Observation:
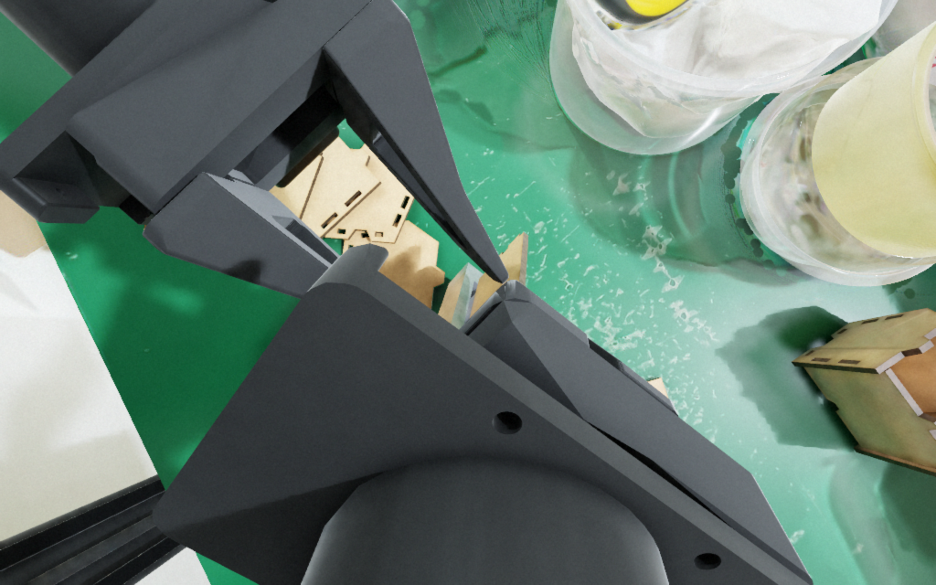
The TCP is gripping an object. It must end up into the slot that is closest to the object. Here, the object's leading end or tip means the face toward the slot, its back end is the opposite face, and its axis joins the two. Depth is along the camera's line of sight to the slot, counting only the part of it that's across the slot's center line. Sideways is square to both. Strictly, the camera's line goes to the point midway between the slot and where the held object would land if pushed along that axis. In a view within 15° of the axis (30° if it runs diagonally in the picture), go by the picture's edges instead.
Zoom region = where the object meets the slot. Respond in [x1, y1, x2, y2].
[380, 180, 600, 400]
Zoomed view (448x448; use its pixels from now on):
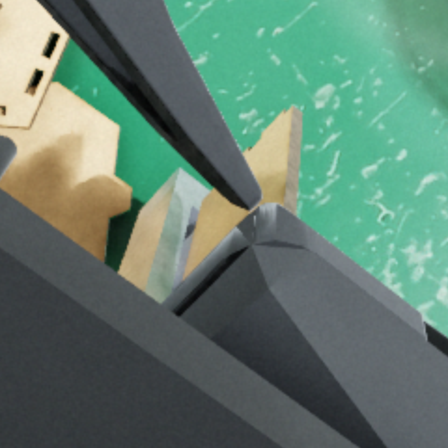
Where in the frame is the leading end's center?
(192, 267)
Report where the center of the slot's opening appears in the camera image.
(185, 273)
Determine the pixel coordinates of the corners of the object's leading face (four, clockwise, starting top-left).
(202, 200), (211, 207), (179, 351), (166, 342)
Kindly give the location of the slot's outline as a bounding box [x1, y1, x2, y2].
[157, 205, 207, 363]
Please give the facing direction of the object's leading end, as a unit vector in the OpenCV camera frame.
[-0.61, 0.64, 0.48]
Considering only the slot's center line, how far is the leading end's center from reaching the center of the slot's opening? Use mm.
5.6 mm
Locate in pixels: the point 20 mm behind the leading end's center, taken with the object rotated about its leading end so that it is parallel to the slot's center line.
(255, 200)
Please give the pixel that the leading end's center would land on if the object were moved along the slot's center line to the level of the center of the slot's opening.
(175, 284)
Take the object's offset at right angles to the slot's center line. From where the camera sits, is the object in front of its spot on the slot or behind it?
in front
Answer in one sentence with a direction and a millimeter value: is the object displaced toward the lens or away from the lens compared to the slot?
It is displaced 6.9 mm toward the lens.
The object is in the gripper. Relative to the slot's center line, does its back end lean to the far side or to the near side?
Near side
